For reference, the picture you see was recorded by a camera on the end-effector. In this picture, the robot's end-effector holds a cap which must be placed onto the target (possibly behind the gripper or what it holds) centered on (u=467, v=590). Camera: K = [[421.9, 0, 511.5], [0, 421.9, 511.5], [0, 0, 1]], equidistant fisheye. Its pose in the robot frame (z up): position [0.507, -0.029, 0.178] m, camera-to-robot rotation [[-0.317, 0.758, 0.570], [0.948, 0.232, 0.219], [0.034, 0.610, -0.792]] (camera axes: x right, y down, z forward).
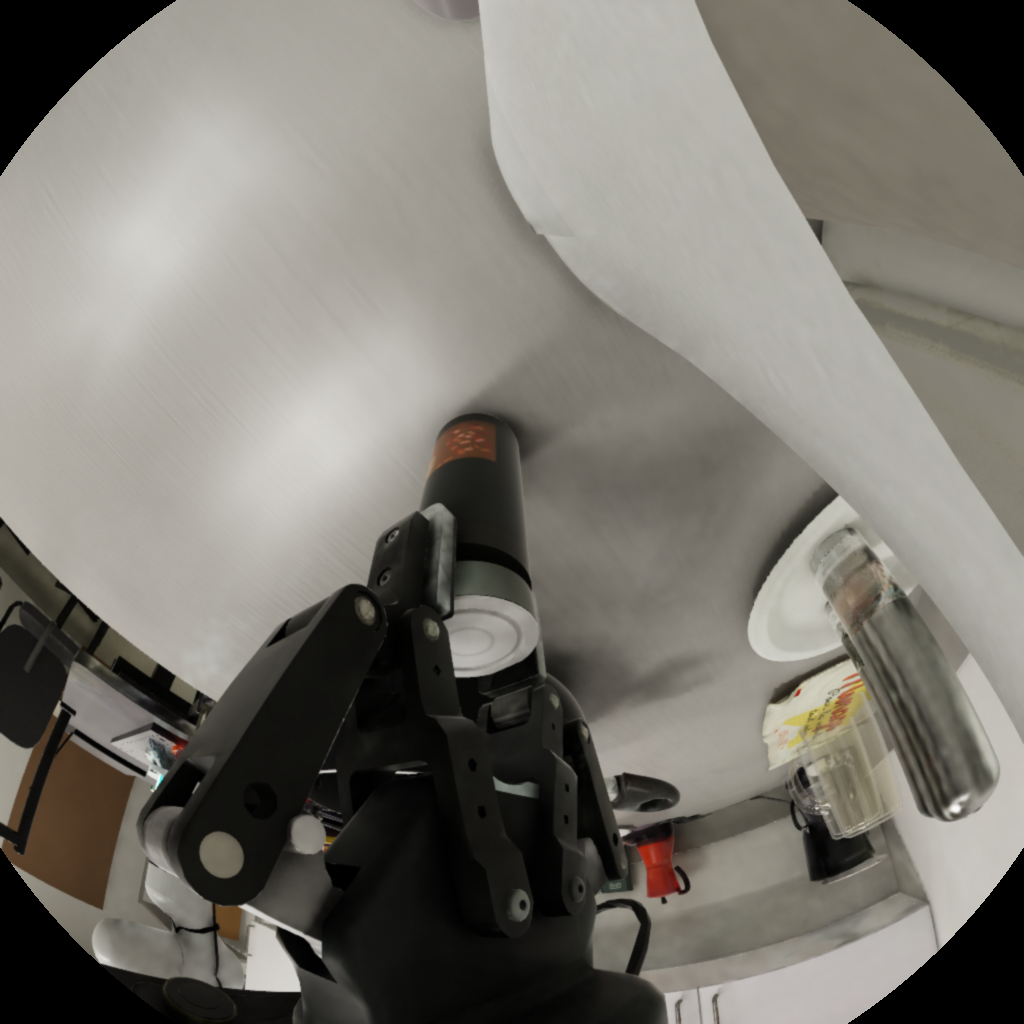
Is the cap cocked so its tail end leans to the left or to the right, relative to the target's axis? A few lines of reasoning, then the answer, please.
Leading end at (466, 607)
10 mm back along its center line: (467, 634)
If it were straight, that would be at (464, 634)
The difference has a component of 3.2 px to the right
At about 3.52 px/mm, that's 3.2 / 3.52 = 0.9 mm
Its tail end leans asin(0.9 / 10) = 5° that way, so its leading end points to the left
=> Right
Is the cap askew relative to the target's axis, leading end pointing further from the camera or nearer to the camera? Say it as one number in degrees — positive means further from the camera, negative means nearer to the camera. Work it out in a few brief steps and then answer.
If it were straight, the cap would be seen about 51° from end-on
It's seen about 52° from end-on
Its tail end leans 52 - 51 = 1° further from the camera, so its leading end points nearer to the camera
=> -1
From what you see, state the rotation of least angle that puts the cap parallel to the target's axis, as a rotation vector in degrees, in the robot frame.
[5, 0, 0]
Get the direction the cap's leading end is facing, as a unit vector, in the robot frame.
[0.01, -0.09, -1.00]
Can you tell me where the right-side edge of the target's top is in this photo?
(531, 593)
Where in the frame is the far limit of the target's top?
(465, 628)
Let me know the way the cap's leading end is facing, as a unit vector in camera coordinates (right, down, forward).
[-0.12, -0.62, 0.77]
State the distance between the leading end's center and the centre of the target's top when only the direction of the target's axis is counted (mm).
6.7 mm
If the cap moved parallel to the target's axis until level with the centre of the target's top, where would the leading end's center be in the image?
(466, 590)
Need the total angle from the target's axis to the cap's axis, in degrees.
5°
